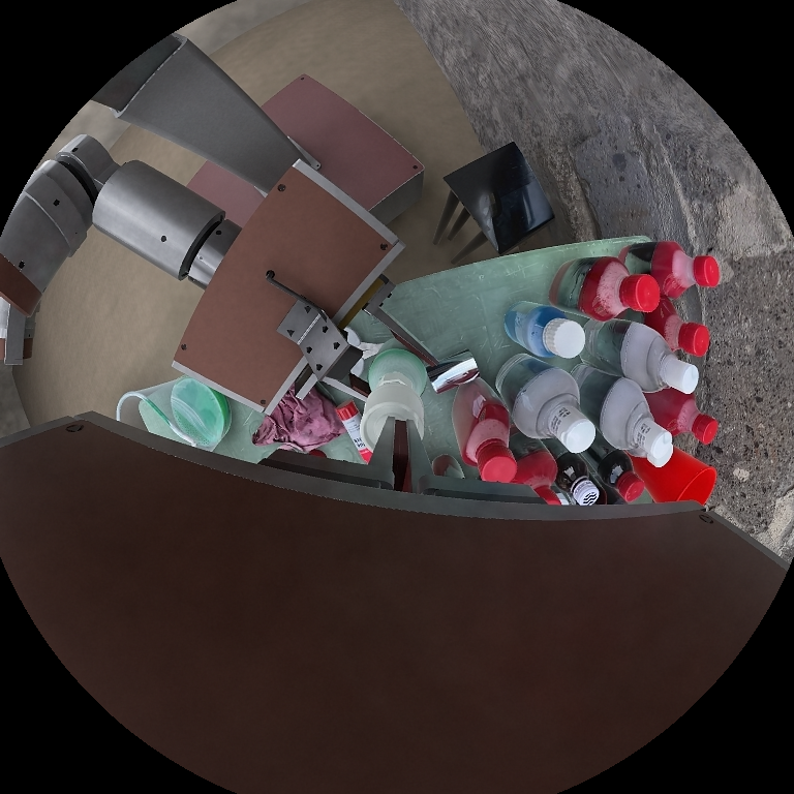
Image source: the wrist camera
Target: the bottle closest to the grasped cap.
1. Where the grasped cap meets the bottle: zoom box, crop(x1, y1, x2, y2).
crop(320, 340, 440, 460)
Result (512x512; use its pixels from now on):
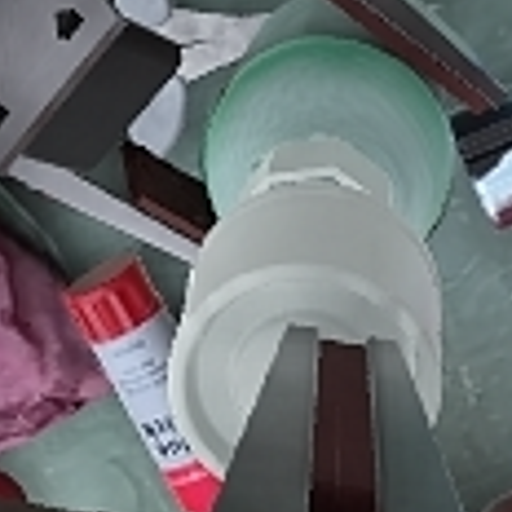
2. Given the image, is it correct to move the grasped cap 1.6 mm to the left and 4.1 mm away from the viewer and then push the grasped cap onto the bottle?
Yes. It's already straight, so go ahead.
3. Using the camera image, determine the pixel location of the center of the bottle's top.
[311, 248]
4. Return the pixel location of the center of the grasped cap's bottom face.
[315, 297]
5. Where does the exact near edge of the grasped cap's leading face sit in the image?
[336, 179]
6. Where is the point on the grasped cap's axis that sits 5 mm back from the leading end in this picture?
[313, 313]
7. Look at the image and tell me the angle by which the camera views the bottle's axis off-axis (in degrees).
20°
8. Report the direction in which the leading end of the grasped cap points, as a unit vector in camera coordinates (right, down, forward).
[0.04, -0.35, 0.94]
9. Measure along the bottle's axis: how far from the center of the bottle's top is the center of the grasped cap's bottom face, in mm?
28.3 mm
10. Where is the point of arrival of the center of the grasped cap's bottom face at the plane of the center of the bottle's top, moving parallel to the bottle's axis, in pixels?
[327, 224]
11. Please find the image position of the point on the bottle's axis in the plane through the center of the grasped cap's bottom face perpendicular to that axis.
[297, 324]
